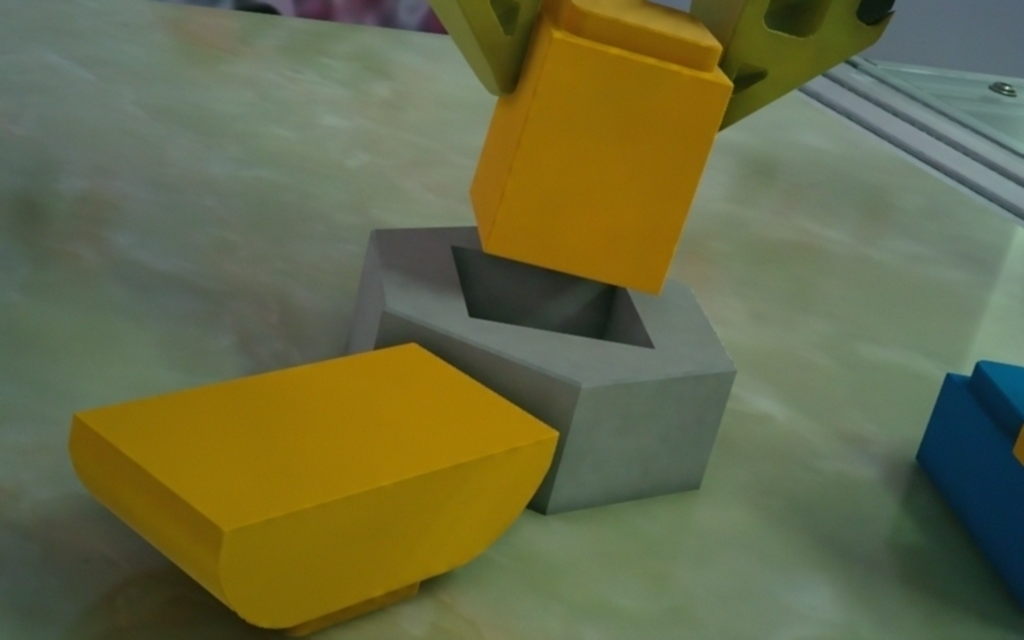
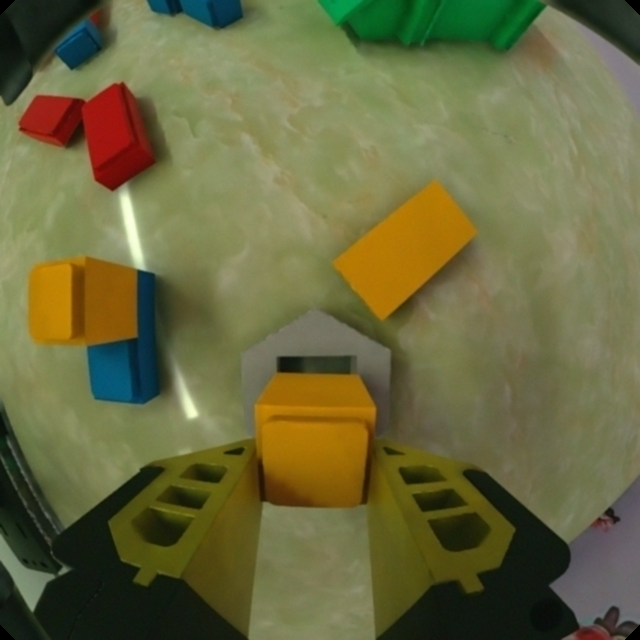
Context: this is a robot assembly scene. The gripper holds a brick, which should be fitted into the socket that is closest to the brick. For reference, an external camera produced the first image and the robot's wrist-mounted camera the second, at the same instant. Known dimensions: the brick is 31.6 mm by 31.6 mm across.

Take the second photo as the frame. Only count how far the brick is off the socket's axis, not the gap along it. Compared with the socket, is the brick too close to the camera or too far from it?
Too far

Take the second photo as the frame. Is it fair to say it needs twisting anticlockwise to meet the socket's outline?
Yes

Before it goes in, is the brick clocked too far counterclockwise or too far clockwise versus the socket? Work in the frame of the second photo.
clockwise

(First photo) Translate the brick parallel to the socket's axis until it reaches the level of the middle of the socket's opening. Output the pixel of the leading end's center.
x=549, y=285

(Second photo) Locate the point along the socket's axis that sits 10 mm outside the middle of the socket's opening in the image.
x=318, y=402

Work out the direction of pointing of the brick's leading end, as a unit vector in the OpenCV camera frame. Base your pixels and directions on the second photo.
[0.00, -0.05, 1.00]

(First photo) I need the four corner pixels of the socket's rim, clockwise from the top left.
x=450, y=244, x=620, y=275, x=655, y=349, x=468, y=317

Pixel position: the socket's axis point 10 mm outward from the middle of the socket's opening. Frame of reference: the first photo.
x=563, y=243

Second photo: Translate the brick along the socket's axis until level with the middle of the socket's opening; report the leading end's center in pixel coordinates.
x=315, y=406

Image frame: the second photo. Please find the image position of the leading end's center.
x=316, y=413

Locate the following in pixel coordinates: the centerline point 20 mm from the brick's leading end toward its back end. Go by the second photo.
x=315, y=433

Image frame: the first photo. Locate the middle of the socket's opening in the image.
x=549, y=295

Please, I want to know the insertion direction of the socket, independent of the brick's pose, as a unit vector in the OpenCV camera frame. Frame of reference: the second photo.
[-0.06, -0.03, 1.00]

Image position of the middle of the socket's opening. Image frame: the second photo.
x=317, y=395

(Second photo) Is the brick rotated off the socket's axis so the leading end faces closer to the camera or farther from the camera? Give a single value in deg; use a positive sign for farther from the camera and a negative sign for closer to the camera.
-0.4

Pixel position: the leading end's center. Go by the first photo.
x=560, y=242

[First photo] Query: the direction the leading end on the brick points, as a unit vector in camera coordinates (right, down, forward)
[-0.29, 0.89, 0.34]

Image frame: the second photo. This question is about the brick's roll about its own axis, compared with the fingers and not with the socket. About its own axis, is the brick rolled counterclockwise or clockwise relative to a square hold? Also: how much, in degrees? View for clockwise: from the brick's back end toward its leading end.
1.3 degrees clockwise

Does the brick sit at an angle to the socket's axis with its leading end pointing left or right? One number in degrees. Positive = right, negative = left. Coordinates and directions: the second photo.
3.5

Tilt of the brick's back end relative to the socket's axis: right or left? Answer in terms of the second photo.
Left
